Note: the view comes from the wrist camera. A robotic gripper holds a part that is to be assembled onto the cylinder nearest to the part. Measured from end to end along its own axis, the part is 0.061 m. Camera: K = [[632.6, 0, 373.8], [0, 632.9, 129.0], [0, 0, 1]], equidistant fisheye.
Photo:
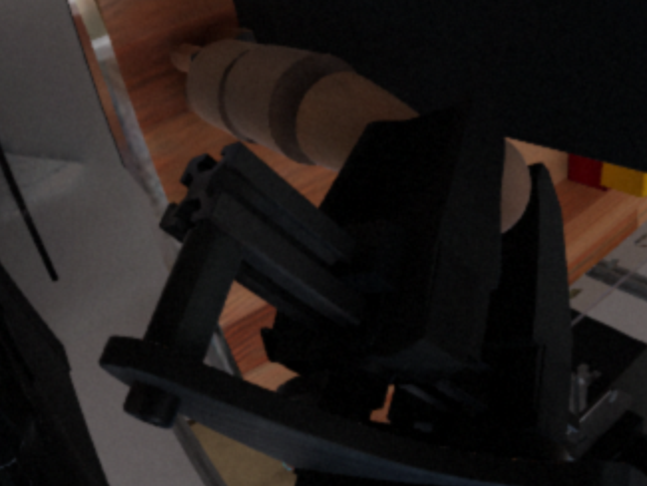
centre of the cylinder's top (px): (318, 110)
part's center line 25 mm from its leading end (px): (396, 147)
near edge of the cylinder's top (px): (270, 93)
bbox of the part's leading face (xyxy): [295, 71, 380, 167]
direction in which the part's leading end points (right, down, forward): [-0.53, -0.25, 0.81]
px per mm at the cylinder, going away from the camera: 3.4
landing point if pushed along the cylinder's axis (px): (325, 115)

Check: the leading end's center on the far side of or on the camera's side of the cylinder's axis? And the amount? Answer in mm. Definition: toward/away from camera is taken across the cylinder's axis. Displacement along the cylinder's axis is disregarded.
2.4 mm to the far side

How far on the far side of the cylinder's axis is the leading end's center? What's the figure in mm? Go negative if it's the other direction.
2.4

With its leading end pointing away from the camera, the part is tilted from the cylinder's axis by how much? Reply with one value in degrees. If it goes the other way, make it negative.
1
